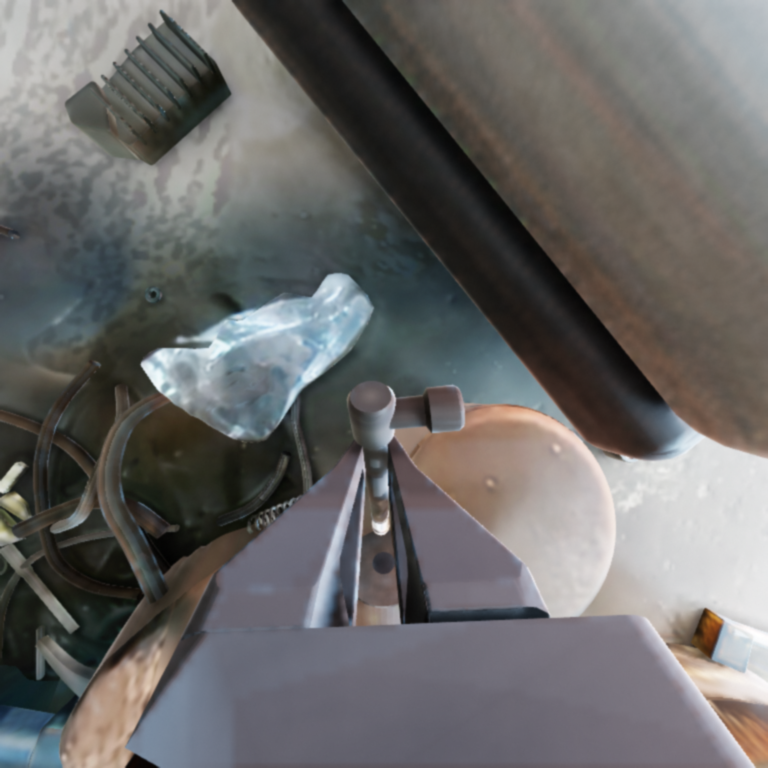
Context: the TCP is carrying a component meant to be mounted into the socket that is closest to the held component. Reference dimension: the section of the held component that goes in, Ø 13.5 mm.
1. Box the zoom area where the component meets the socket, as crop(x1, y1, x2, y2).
crop(310, 460, 460, 610)
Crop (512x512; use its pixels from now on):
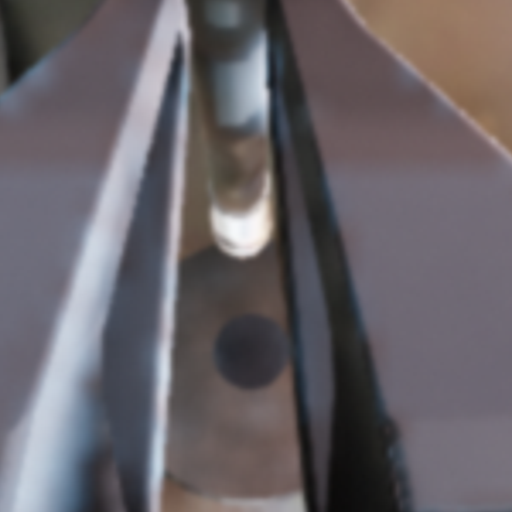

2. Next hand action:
Tilt the component's rear end 29° away from the camera, pivoting on its leading end. Shift the component 7.2 mm towards the camera. Then guide it straight in.

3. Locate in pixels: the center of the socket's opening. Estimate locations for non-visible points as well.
(251, 350)

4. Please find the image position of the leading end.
(242, 225)

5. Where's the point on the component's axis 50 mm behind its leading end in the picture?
(236, 151)

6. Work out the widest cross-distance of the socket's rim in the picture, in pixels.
77 px

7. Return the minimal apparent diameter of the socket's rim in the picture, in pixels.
75 px

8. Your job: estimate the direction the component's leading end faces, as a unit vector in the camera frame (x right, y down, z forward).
[0.01, 0.69, 0.73]

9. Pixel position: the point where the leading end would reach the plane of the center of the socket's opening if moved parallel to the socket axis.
(246, 320)

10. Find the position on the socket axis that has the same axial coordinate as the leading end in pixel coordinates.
(246, 253)
